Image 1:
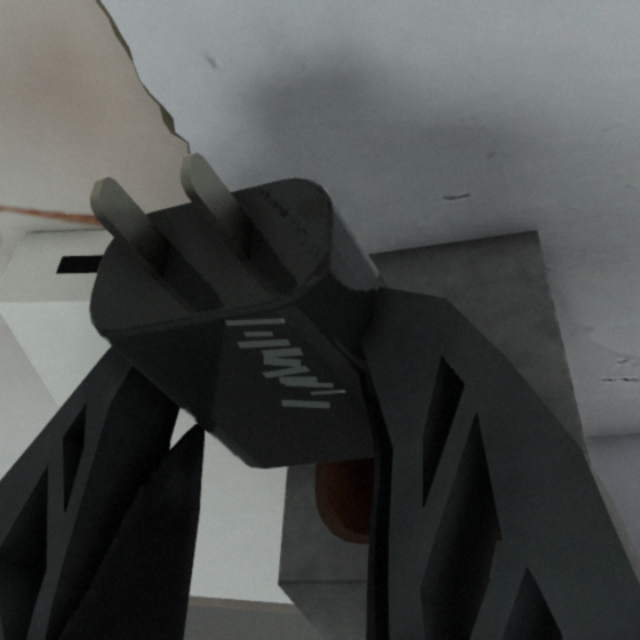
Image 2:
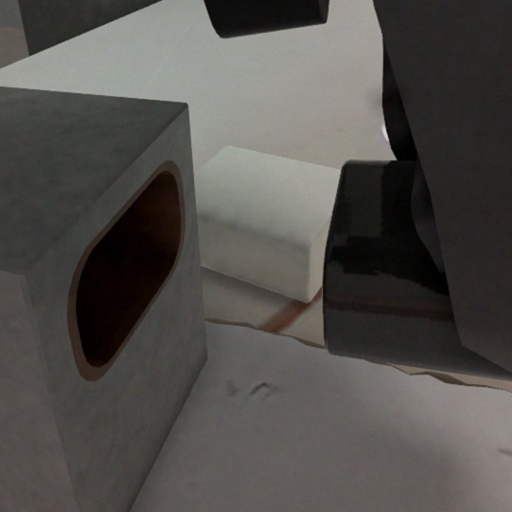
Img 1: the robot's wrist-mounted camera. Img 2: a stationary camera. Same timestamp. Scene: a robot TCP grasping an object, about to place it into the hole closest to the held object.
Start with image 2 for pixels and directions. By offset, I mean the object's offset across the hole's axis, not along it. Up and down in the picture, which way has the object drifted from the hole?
Up
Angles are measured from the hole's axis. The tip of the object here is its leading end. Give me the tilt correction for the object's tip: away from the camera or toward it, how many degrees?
Away from the camera, 2°
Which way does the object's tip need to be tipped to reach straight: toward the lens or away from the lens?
Away from the lens, by 2°.
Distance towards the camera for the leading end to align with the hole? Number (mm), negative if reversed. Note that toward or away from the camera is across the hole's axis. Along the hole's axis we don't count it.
+4.1
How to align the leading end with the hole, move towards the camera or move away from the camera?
towards
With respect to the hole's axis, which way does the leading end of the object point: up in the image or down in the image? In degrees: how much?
6° down
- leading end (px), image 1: [329, 399]
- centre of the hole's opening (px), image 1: [427, 464]
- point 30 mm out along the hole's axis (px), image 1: [386, 378]
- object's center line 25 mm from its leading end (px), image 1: [263, 321]
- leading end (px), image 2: [335, 248]
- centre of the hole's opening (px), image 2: [136, 262]
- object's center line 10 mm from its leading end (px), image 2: [402, 254]
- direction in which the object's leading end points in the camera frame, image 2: [-0.91, -0.03, 0.41]
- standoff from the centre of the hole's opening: 32.4 mm
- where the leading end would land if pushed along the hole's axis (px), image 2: [155, 215]
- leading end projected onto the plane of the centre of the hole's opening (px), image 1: [381, 491]
